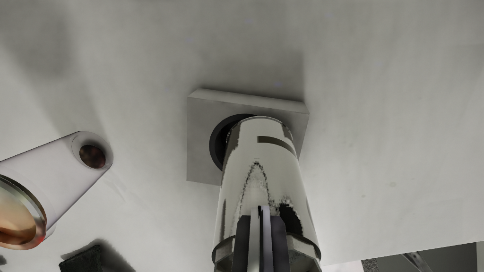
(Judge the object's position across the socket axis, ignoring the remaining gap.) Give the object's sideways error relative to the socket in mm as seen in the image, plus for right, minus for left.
+14 mm

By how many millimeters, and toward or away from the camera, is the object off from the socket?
15 mm toward the camera.

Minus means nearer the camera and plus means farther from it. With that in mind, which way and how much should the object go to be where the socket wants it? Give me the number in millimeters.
+15 mm

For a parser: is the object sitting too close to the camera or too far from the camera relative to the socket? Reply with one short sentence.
It is too close to the camera.

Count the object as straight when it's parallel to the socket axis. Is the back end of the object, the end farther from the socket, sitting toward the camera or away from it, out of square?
Away from it

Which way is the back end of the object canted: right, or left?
It's canted right.
